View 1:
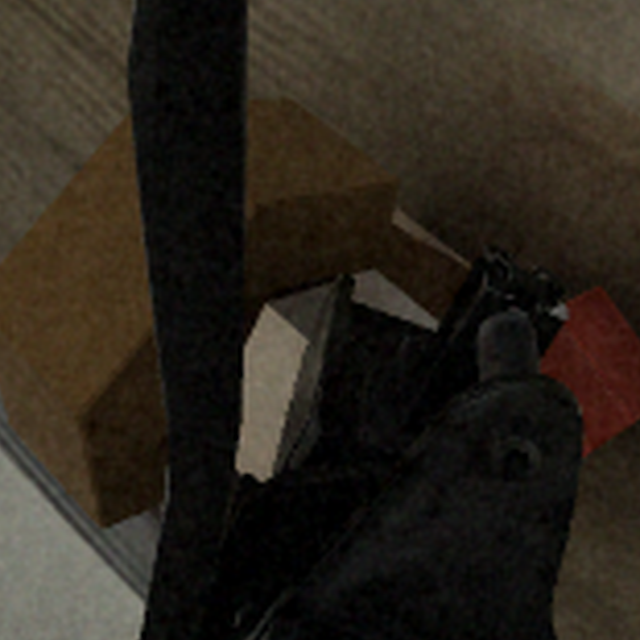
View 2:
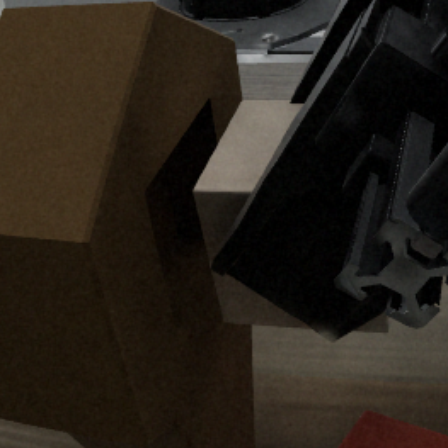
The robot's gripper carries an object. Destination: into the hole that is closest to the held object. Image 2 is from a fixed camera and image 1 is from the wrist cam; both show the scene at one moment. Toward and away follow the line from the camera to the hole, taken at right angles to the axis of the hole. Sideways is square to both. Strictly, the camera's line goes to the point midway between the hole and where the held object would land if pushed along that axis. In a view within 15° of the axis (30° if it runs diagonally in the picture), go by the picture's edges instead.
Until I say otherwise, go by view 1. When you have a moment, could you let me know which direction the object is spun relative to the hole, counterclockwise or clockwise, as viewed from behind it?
Counterclockwise
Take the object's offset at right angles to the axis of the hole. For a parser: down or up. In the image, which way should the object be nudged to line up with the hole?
down
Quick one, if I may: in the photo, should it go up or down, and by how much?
Down, 5.5 mm
